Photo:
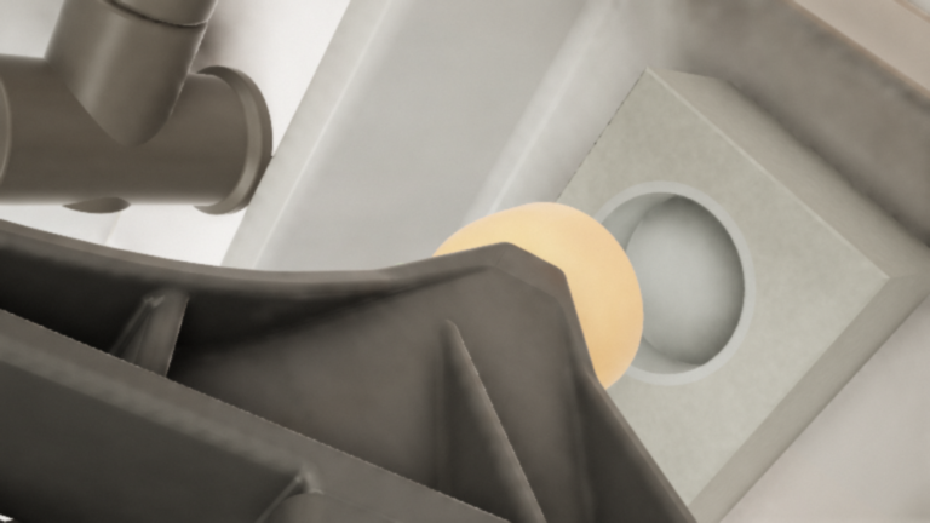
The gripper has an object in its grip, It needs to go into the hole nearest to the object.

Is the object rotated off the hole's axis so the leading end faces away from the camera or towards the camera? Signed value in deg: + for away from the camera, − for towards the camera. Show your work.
Leading end at [552, 300]
10 mm back along its center line: [524, 315]
If it were straight, that would be at [519, 304]
The difference has a component of 2.8 px towards the camera
At about 4.56 px/mm, that's 2.8 / 4.56 = 0.6 mm
Its tail end leans asin(0.6 / 10) = 3° that way, so its leading end points away from the camera
Answer: 3
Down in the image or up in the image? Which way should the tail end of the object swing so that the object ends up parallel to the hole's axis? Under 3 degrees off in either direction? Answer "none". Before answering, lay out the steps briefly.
Leading end at [552, 300]
10 mm back along its center line: [524, 315]
If it were straight, that would be at [519, 304]
The difference has a component of 11.3 px down in the image
At about 5.72 px/mm, that's 11.3 / 5.72 = 2.0 mm
Its tail end leans asin(2.0 / 10) = 12° that way, so its leading end points up in the image
Answer: up
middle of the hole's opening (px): [659, 284]
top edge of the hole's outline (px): [648, 193]
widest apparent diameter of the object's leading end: 202 px
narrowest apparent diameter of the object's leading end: 168 px
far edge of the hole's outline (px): [583, 293]
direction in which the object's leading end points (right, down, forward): [0.56, -0.23, 0.80]
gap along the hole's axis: 37.7 mm
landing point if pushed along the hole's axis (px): [657, 288]
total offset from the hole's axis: 1.0 mm
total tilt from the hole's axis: 12 degrees
